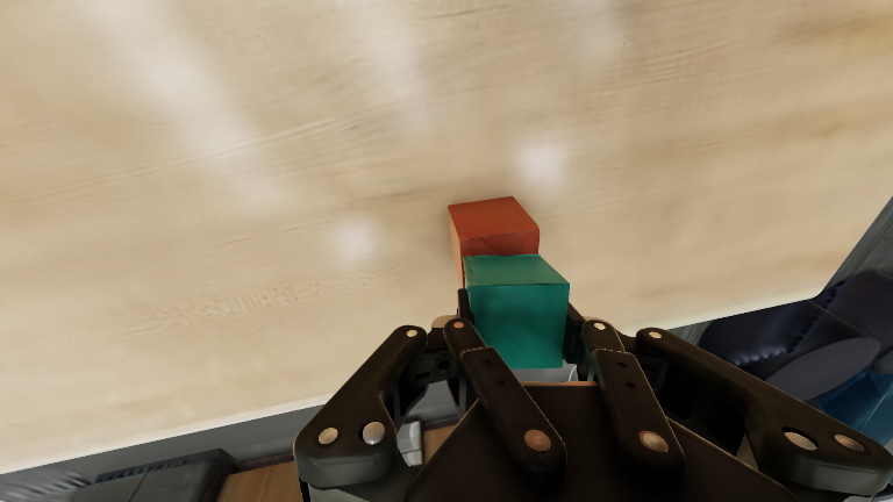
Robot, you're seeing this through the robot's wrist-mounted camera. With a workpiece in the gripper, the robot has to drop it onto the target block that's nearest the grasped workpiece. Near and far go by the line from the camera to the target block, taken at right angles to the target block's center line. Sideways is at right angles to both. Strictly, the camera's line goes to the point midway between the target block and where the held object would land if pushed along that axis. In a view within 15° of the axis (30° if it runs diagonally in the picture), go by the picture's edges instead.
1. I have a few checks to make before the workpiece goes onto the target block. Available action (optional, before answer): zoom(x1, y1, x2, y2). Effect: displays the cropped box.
zoom(400, 150, 640, 390)
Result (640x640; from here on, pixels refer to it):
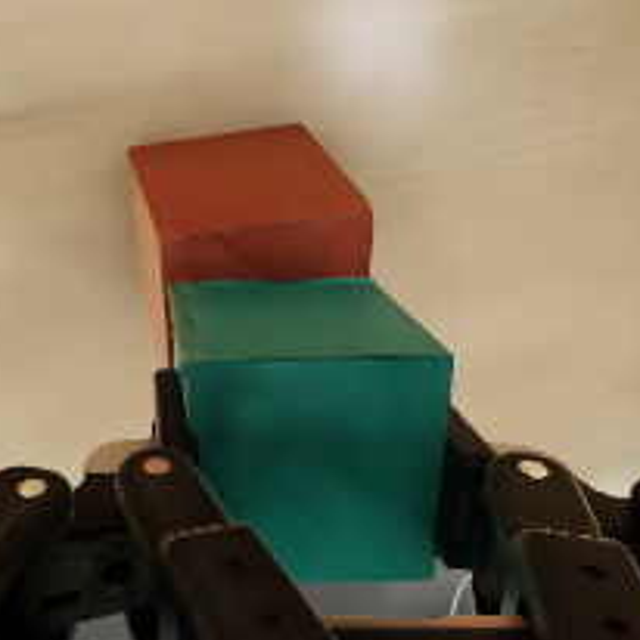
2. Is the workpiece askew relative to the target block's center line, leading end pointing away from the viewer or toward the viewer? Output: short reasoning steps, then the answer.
Leading end at [269, 372]
30 mm back along its center line: [296, 433]
If it were straight, that would be at [313, 471]
The difference has a component of 34.1 px toward the viewer
At about 3.46 px/mm, that's 34.1 / 3.46 = 9.9 mm
Its back end leans asin(9.9 / 30) = 19° that way, so its leading end points away from the viewer
=> Away
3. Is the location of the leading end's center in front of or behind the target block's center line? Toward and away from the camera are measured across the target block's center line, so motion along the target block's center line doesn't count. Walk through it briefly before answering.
Leading end at [269, 372], target block at [268, 312]
Gap along the axis ≈ 14.1 mm
Pushed straight on, it lands at [253, 335]
Its miss has a component of 14.6 px away from the viewer
Scale that way ≈ 3.16 px/mm
Offset = 14.6 / 3.16 = 4.6 mm
=> Behind
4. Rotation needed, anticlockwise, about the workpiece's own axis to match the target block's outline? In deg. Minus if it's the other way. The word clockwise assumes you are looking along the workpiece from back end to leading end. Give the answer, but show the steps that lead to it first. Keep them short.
Across its leading end, its midline runs from [170, 375] to [369, 370]
Matched to the target block, that would run from [171, 383] to [369, 362]
So it's rolled about 5° clockwise
=> 5
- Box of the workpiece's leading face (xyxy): [169, 274, 374, 464]
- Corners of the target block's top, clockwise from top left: [157, 239], [377, 206], [361, 374], [171, 406]
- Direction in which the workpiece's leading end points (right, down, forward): [0.01, -0.26, 0.96]
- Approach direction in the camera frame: [-0.13, -0.54, 0.83]
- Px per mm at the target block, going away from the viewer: 3.2
